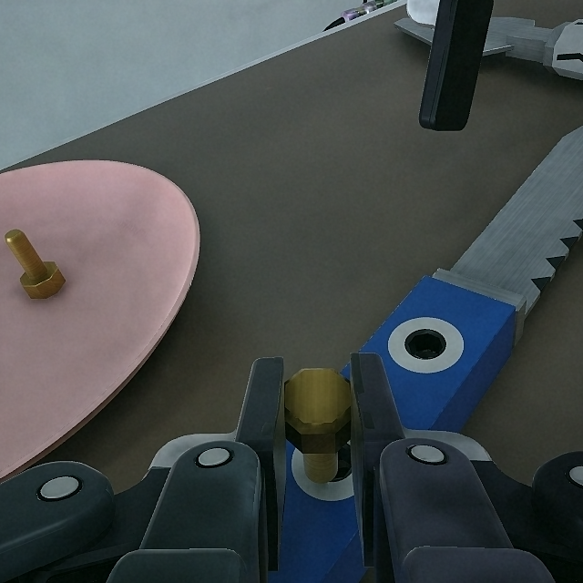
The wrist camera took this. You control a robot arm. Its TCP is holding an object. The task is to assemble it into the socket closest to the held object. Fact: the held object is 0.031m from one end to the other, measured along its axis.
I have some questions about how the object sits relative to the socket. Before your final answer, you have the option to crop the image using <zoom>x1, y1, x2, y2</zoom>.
<zoom>220, 380, 380, 540</zoom>
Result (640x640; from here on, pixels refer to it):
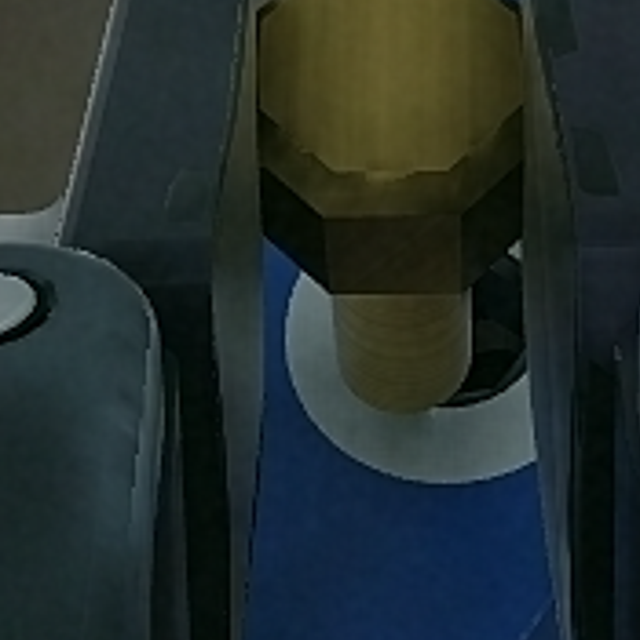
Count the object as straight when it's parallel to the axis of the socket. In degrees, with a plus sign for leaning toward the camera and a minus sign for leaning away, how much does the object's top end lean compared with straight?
+2°
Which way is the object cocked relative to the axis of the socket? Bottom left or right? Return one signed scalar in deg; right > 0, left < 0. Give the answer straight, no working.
-7
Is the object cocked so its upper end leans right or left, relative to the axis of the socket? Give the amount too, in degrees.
7 degrees right
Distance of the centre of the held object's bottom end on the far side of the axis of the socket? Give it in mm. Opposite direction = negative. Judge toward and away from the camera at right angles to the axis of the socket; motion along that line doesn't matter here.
-3.7
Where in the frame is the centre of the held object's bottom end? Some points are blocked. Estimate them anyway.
(404, 367)
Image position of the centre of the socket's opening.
(451, 320)
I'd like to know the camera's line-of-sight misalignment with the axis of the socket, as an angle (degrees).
31
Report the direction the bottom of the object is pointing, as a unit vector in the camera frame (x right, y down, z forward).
[0.06, 0.73, 0.69]
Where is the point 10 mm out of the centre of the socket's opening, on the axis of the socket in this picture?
(426, 232)
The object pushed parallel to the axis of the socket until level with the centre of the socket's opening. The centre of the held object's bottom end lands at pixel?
(411, 389)
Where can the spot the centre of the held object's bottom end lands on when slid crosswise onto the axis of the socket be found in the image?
(445, 297)
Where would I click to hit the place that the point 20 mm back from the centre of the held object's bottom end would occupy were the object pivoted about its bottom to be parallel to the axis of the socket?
(344, 179)
